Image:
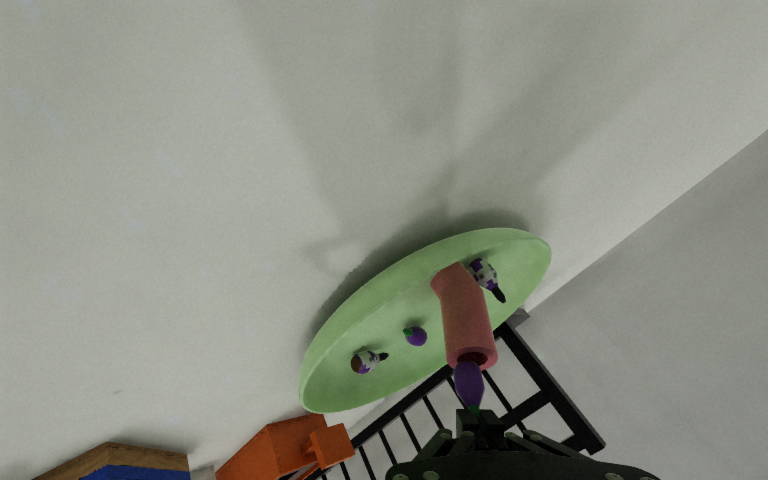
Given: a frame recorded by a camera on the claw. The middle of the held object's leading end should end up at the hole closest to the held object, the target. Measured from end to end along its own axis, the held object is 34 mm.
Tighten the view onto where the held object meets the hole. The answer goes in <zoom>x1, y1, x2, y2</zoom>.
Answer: <zoom>420, 340, 520, 440</zoom>
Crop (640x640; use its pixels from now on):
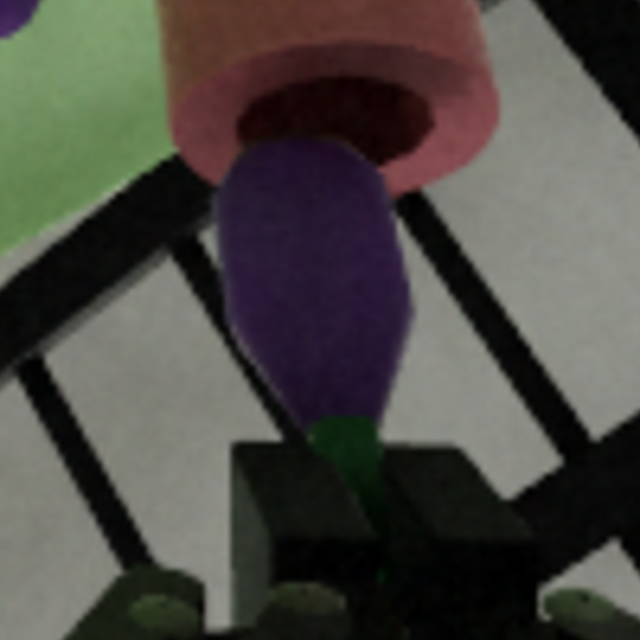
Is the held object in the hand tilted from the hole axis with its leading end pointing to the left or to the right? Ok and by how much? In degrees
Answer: left, 2°
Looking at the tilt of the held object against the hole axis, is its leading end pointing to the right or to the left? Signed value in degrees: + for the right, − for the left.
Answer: -2
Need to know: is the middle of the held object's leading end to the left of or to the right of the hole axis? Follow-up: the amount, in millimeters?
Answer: left, 4.0 mm
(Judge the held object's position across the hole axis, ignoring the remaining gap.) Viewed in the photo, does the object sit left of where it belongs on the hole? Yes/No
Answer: Yes
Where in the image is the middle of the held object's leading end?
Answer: [292, 161]
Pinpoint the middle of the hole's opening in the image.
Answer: [333, 126]
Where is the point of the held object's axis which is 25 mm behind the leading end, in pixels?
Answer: [347, 455]
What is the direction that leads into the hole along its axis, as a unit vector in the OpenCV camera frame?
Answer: [0.03, -0.67, 0.74]
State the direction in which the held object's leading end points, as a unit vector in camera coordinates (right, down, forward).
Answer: [0.01, -0.65, 0.76]
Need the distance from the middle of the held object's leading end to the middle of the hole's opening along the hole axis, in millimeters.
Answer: 3.1 mm
